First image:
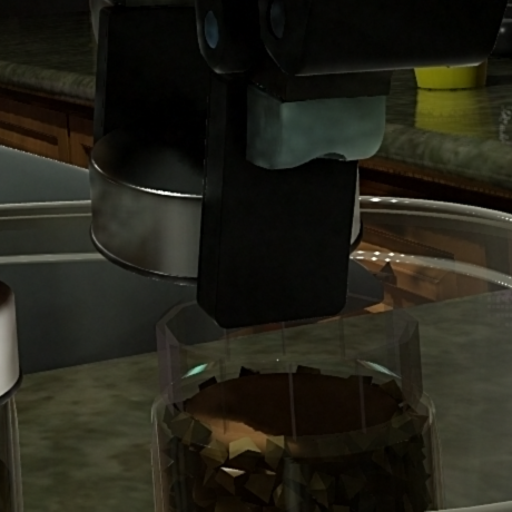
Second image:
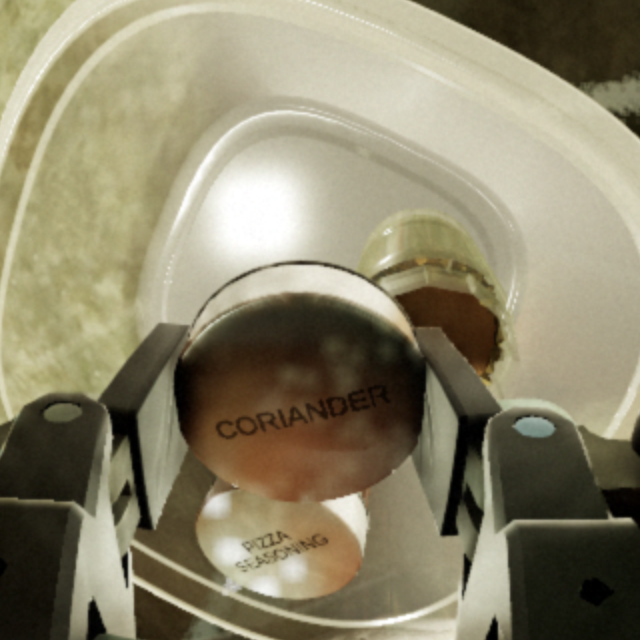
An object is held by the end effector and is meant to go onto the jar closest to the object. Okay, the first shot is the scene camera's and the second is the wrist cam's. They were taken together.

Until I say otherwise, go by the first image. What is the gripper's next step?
Tilt the object's rear end 11 degrees to the far side, pivoting on its leading end. Move the object 8.2 mm right and 22.9 mm to the near side. Then push it straight on.
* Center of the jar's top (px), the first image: [284, 321]
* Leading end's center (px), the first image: [224, 230]
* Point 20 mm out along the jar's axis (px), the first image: [274, 185]
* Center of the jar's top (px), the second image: [428, 368]
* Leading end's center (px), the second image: [302, 370]
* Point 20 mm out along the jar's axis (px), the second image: [432, 420]
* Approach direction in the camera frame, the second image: [0.18, -0.11, 0.98]
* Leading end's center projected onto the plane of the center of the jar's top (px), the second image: [310, 351]
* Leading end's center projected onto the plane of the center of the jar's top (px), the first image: [228, 282]
